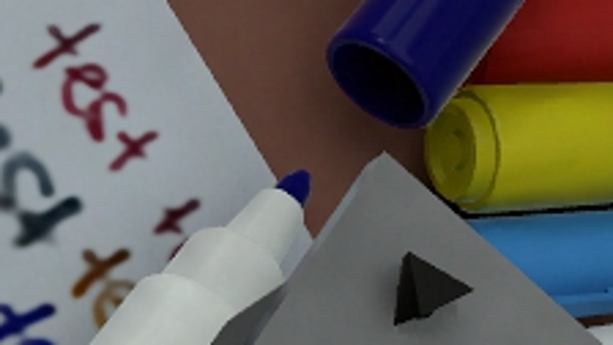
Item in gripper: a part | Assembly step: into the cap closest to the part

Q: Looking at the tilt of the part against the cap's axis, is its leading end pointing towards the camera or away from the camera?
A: away
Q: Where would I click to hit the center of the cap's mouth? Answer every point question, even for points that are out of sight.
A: (378, 84)
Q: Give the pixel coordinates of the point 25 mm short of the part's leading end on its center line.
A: (203, 313)
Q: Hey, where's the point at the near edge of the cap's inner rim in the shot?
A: (395, 63)
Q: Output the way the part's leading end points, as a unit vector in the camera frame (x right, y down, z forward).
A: [0.46, -0.60, 0.66]
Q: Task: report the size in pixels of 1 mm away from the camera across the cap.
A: 3.9
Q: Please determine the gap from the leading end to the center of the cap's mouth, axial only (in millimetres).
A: 15 mm
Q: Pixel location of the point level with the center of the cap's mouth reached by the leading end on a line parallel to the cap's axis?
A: (377, 85)
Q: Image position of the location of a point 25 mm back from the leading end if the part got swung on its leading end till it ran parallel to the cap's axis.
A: (182, 326)
